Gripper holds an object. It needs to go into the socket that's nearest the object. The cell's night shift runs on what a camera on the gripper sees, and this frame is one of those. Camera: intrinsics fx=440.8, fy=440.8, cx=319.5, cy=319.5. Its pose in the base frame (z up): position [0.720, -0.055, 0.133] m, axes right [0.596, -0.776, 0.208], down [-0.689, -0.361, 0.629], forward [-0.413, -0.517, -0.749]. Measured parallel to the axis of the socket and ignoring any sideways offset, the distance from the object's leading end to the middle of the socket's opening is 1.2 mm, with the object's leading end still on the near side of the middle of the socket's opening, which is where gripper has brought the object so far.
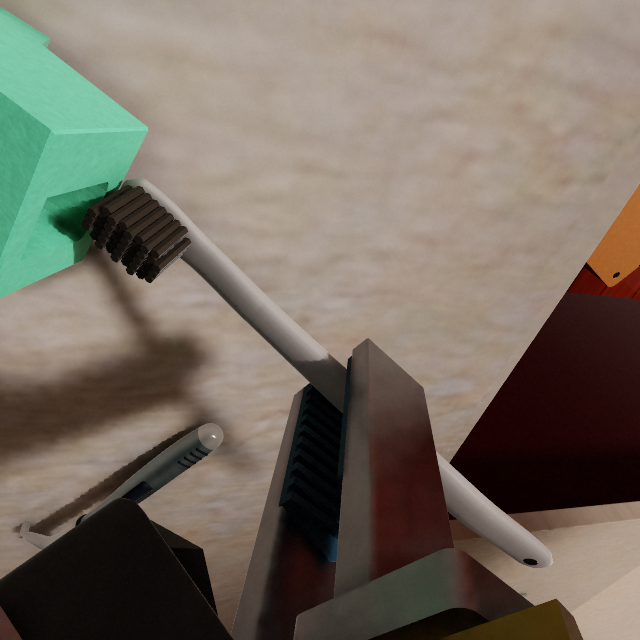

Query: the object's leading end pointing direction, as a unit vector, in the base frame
[0.13, 0.91, -0.39]
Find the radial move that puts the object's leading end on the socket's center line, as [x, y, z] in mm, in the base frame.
[-5.6, 3.6, 7.5]
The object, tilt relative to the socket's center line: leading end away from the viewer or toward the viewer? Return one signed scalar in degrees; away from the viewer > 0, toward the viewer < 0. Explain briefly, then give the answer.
If it were straight, the object would be seen about 69° from end-on
It's seen about 75° from end-on
Its tail end leans 75 - 69 = 6° away from the viewer, so its leading end points toward the viewer
Answer: -6
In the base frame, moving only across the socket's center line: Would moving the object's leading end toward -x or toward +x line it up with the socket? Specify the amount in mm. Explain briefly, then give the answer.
Move toward the bottom of the picture ≈ 9.0 mm, along [-0.86, 0.22, 0.46]
Move away from the viewer ≈ -4.3 mm, along [-0.51, -0.37, -0.77]
x: 9.0 × -0.86 + -4.3 × -0.51 = -5.5 mm
Answer: -x, 5.5 mm
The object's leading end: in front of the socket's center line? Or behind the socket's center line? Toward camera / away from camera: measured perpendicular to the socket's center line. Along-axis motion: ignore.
behind
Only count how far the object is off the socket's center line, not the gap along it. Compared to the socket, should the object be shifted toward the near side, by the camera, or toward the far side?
Toward the near side, 4.3 mm.
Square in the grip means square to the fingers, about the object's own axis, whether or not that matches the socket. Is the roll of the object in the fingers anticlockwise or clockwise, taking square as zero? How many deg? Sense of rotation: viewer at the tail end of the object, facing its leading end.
anticlockwise, 17 degrees
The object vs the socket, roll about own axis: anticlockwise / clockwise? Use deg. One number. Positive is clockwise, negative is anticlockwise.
-19
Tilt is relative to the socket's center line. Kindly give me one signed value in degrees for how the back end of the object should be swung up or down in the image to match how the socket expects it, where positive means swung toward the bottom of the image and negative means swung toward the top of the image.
-5°
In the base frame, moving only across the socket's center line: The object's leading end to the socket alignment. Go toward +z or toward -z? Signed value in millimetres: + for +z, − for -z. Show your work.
Move toward the bottom of the picture ≈ 9.0 mm, along [-0.86, 0.22, 0.46]
Move away from the viewer ≈ -4.3 mm, along [-0.51, -0.37, -0.77]
z: 9.0 × 0.46 + -4.3 × -0.77 = 7.5 mm
Answer: 7.5
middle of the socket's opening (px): x=68, y=219
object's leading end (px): x=105, y=196
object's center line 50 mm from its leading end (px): x=265, y=337
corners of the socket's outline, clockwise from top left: x=47, y=195, x=112, y=181, x=84, y=238, x=18, y=263
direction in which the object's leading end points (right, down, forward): [-0.71, -0.66, -0.23]
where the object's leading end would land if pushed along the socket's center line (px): x=100, y=193
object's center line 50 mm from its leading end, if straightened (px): x=278, y=325
